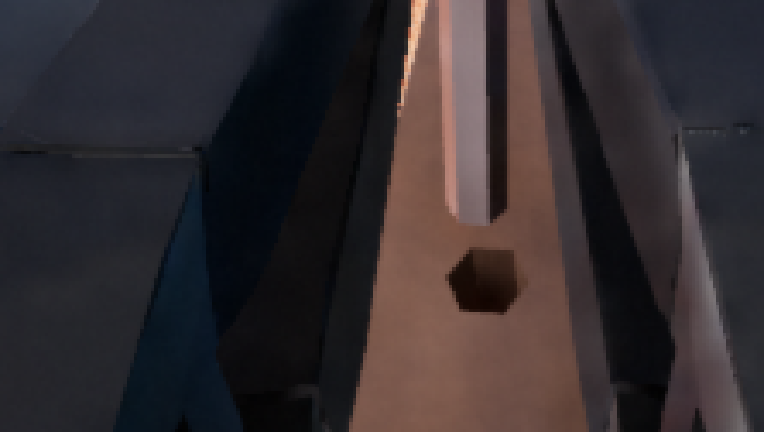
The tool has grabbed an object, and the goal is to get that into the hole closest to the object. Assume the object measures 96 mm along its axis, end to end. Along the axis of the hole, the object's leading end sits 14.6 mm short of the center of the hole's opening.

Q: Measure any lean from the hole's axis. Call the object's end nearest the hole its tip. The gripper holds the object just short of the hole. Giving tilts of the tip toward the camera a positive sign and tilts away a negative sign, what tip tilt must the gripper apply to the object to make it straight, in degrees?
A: -6°
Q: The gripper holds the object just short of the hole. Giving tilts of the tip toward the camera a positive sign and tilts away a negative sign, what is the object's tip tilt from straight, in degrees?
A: +6°
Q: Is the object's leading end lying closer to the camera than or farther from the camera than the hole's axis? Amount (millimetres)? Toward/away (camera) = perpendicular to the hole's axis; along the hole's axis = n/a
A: Farther, 0.2 mm
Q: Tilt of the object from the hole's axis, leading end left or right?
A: Left
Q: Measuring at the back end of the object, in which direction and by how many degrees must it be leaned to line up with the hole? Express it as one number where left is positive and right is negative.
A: +5°
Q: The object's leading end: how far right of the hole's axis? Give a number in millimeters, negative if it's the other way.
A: +0.1
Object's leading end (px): [477, 207]
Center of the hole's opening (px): [487, 280]
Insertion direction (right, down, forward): [0.11, 0.66, 0.75]
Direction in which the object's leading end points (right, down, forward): [0.02, 0.74, 0.67]
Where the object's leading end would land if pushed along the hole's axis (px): [488, 279]
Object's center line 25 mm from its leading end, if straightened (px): [453, 57]
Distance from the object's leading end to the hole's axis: 0.2 mm
